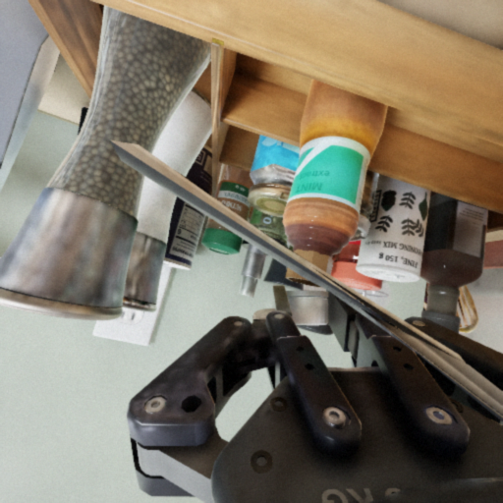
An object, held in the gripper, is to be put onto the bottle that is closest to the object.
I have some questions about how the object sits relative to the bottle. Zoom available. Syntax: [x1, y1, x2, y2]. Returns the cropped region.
[250, 240, 350, 340]
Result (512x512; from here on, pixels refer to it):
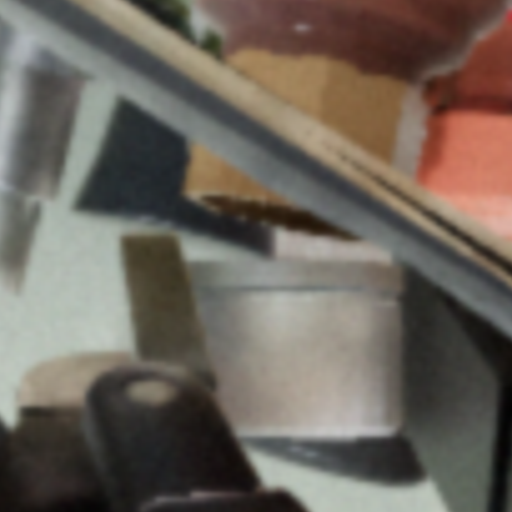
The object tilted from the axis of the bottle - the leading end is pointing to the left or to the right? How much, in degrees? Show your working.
Leading end at [276, 267]
10 mm back along its center line: [279, 351]
If it were straight, that would be at [259, 348]
The difference has a component of 19.8 px to the right
At about 8.5 px/mm, that's 19.8 / 8.5 = 2.3 mm
Its rear end leans asin(2.3 / 10) = 13° that way, so its leading end points to the left
Answer: left, 13°
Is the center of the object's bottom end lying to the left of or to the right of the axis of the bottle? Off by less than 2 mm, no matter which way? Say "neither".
neither
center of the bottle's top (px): [289, 219]
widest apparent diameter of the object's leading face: 251 px
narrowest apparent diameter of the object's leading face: 19 px
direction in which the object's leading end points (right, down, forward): [0.01, -0.97, 0.22]
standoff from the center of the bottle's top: 4.6 mm
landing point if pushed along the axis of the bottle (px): [284, 230]
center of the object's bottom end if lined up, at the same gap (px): [281, 258]
